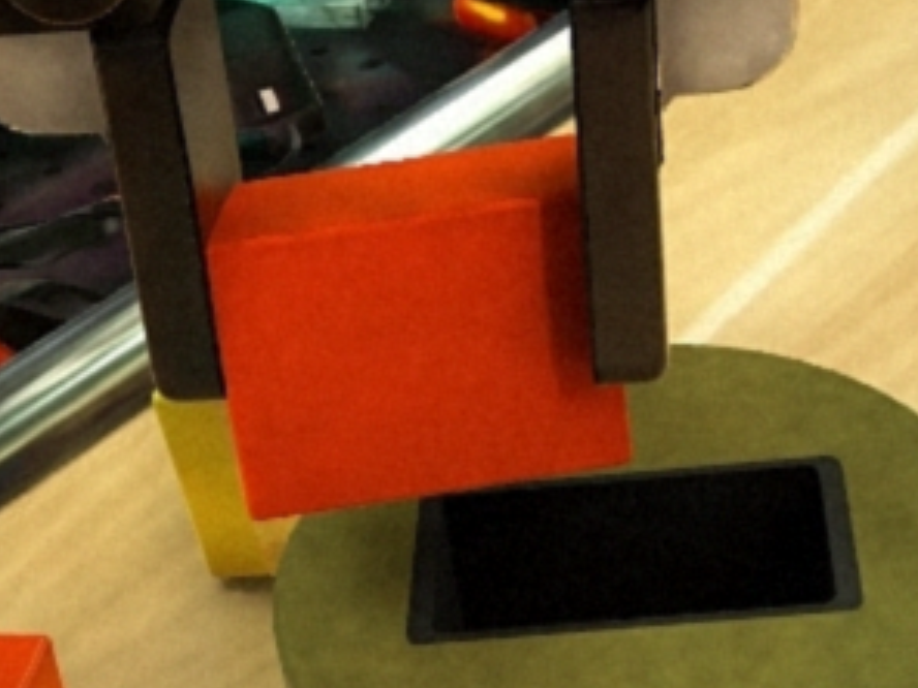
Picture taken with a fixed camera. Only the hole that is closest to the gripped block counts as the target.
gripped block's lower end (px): [437, 443]
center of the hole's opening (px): [631, 546]
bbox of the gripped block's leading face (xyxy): [249, 366, 638, 528]
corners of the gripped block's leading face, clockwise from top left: [250, 421], [608, 366], [638, 467], [249, 528]
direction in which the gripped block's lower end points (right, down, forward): [0.12, 0.92, 0.37]
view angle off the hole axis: 51°
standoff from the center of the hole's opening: 11.6 mm
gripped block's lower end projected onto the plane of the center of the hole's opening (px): [453, 538]
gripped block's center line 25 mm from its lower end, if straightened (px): [399, 224]
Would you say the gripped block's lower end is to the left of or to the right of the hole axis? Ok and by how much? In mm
left, 17.3 mm
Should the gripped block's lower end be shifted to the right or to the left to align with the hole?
right
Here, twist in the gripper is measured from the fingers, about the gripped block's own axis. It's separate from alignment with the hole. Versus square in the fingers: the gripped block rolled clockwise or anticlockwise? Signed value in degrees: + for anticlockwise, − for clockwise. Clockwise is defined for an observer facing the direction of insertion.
9
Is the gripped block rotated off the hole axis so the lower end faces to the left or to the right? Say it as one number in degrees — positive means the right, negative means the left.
-1
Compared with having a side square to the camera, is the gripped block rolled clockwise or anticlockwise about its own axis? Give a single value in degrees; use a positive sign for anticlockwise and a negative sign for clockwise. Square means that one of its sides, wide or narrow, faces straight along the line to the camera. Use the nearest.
0
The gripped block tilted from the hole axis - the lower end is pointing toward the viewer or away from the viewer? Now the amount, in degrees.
toward, 3°
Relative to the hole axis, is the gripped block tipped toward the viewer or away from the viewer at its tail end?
away
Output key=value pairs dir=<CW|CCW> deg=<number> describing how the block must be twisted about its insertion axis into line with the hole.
dir=CW deg=8
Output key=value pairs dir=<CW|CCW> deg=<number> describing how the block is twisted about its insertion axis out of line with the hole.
dir=CCW deg=8
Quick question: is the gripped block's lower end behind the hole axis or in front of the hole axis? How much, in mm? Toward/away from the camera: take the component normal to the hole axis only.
behind, 5.3 mm
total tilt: 3°
